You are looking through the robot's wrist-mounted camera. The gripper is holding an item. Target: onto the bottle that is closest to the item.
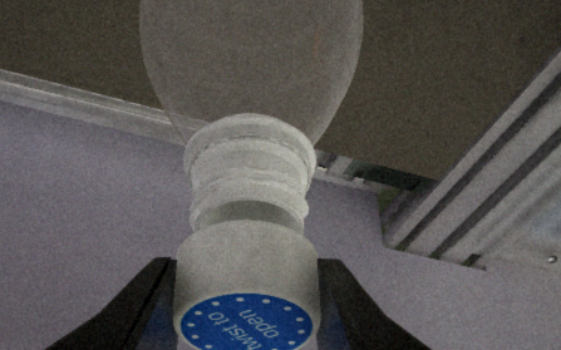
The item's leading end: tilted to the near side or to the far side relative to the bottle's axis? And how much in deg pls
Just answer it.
Far side, 1°

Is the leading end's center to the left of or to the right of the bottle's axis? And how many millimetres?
0 mm

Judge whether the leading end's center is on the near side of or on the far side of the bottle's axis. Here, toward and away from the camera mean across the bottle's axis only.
Near side

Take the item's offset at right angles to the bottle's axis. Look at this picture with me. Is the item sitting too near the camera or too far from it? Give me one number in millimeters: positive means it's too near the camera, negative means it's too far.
+2 mm

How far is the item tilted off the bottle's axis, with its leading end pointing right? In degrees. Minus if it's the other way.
0

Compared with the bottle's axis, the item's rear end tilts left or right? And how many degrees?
0°
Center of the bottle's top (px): (248, 230)
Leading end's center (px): (247, 262)
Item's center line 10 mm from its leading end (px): (246, 303)
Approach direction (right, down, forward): [0.01, -0.74, 0.67]
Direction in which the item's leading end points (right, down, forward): [0.00, -0.73, 0.69]
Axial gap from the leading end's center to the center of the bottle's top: 10 mm
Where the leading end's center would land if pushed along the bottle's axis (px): (247, 225)
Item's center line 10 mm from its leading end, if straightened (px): (246, 304)
